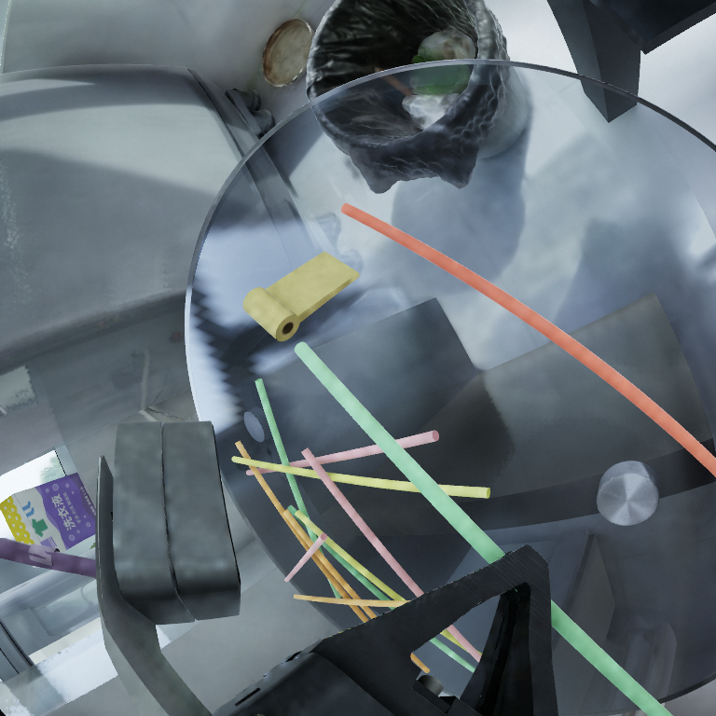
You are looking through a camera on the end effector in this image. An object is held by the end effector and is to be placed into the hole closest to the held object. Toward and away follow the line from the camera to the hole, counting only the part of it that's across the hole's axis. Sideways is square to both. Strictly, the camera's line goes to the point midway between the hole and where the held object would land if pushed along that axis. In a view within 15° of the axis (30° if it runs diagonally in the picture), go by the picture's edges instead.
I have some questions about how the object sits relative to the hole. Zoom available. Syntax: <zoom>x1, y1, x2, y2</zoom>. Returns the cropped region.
<zoom>220, 280, 350, 410</zoom>
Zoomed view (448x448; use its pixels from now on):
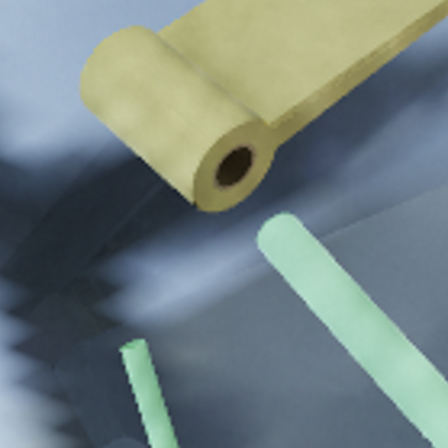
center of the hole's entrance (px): (234, 167)
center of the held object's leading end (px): (276, 232)
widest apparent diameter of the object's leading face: 47 px
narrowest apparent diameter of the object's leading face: 28 px
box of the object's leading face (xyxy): [256, 213, 296, 250]
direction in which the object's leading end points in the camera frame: [-0.62, -0.61, 0.49]
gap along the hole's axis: 17.9 mm
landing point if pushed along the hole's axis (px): (189, 156)
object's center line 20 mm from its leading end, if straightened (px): (387, 327)

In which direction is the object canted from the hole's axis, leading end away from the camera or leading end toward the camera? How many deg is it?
away, 6 degrees

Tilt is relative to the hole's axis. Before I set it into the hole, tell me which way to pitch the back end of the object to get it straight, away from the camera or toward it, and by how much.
Away from the camera by 6°

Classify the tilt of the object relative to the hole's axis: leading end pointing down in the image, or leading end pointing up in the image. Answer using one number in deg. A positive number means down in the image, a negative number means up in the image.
-6

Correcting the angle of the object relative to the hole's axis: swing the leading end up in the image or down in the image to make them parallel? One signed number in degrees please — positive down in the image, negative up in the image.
6

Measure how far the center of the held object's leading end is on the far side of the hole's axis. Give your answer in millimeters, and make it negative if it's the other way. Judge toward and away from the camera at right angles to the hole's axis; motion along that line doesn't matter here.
-9.8

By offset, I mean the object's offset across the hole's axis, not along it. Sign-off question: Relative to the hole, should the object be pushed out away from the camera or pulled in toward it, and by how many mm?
Out away from the camera, 9.8 mm
